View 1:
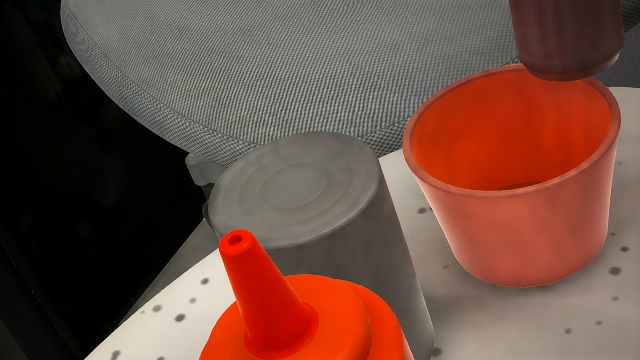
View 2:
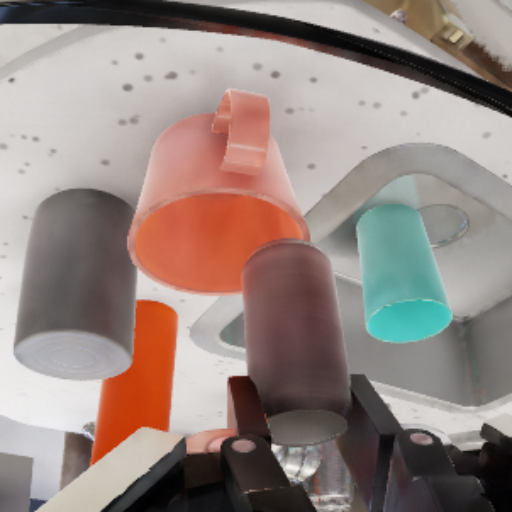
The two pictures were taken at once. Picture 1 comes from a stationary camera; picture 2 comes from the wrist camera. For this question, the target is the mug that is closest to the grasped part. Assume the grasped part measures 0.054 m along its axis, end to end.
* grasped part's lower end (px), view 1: [572, 59]
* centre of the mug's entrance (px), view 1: [507, 124]
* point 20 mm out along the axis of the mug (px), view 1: [496, 62]
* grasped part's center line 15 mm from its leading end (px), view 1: [565, 7]
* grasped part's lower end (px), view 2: [285, 264]
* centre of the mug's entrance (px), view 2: [219, 249]
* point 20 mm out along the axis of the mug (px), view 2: [220, 302]
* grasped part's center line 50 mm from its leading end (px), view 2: [301, 414]
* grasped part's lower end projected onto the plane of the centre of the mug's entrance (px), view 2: [283, 234]
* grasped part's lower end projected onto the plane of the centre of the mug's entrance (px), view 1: [576, 93]
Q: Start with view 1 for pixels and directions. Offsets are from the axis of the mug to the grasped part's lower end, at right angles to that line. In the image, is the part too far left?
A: No
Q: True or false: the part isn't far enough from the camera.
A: False
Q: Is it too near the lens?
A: No
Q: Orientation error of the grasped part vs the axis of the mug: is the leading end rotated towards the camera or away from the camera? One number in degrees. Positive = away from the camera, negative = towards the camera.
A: -5
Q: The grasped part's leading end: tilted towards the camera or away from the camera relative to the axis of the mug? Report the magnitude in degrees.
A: towards, 5 deg
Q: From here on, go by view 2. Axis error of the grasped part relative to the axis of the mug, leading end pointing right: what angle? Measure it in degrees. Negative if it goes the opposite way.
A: -1
